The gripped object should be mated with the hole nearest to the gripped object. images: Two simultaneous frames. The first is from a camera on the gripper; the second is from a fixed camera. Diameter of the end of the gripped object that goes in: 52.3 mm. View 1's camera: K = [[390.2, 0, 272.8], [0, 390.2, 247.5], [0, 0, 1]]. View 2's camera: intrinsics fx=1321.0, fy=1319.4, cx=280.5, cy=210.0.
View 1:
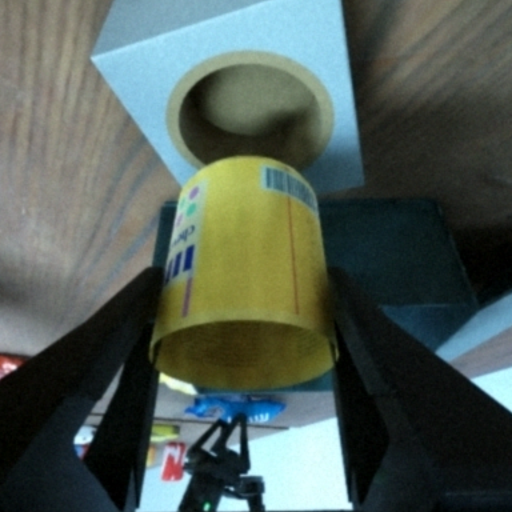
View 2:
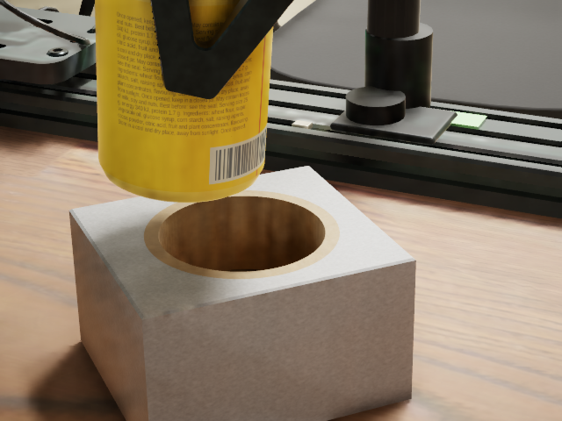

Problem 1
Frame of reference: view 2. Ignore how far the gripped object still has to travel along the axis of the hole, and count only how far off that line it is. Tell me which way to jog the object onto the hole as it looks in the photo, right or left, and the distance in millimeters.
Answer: Right, 17.9 millimeters
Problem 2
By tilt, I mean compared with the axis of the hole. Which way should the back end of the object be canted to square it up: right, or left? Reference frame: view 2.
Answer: It should be canted left.
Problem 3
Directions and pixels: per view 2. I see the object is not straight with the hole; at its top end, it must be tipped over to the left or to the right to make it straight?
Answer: It must be tipped to the left.
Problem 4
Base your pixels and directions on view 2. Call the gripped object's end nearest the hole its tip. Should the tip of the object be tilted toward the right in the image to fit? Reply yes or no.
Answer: yes
